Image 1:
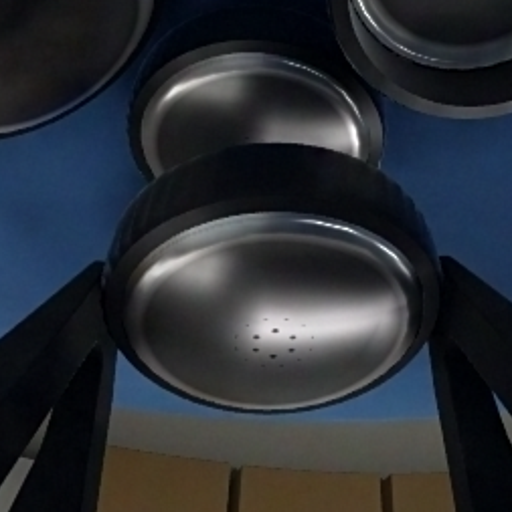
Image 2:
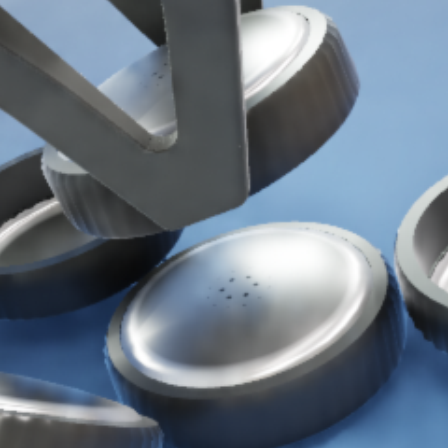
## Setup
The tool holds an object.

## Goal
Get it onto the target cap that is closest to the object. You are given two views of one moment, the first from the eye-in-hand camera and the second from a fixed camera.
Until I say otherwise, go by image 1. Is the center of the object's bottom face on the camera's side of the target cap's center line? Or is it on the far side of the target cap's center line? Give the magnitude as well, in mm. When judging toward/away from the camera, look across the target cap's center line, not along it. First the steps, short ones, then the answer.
Image 1: leading end at (271, 274), target cap at (253, 160)
Image 2: leading end at (211, 146), target cap at (238, 287)
Let g be the gap along the axis, d the offset away from image 1's camera, and s the offset to the right in image 1
s ≈ 4.7 mm
In image 1 it looks 20.3 mm out along the axis: 0.68 g + 0.73 d - 0.02 s = 20.3
In image 2 it looks 25.4 mm out along the axis: 0.84 g - 0.15 d + 0.52 s = 25.4
Solving: g = 27.7 mm, d = 2.1 mm
Answer: Far side, 2.1 mm
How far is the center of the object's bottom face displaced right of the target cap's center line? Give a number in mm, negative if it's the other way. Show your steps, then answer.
Leading end at (271, 274), target cap at (253, 160)
Gap along the axis ≈ 27.7 mm
Pushed straight on, it lands at (275, 168)
Its miss has a component of 22.4 px right
Scale that way ≈ 4.79 px/mm
Offset = 22.4 / 4.79 = 4.7 mm
Answer: 4.7
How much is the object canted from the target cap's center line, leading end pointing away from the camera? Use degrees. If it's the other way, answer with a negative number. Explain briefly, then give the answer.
Leading end at (271, 274)
10 mm back along its center line: (273, 315)
If it were straight, that would be at (269, 320)
The difference has a component of 5.2 px towards the camera
At about 3.11 px/mm, that's 5.2 / 3.11 = 1.7 mm
Its back end leans asin(1.7 / 10) = 10° that way, so its leading end points away from the camera
Answer: 10
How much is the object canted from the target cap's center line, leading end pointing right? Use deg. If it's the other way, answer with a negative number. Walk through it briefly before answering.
Leading end at (271, 274)
10 mm back along its center line: (273, 315)
If it were straight, that would be at (269, 320)
The difference has a component of 3.1 px right
At about 6.06 px/mm, that's 3.1 / 6.06 = 0.5 mm
Its back end leans asin(0.5 / 10) = 3° that way, so its leading end points left
Answer: -3
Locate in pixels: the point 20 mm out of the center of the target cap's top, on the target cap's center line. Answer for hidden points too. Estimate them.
(247, 232)
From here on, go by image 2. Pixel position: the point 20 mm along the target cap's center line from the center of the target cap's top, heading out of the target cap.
(209, 198)
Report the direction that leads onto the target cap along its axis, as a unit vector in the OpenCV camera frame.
[0.29, 0.81, 0.51]
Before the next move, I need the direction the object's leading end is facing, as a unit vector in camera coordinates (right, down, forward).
[0.44, 0.80, 0.41]
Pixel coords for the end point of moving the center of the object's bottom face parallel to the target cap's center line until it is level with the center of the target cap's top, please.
(251, 271)
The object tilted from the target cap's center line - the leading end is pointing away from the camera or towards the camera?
Towards
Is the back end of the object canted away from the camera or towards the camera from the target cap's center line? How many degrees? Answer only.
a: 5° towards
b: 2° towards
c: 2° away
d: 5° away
d
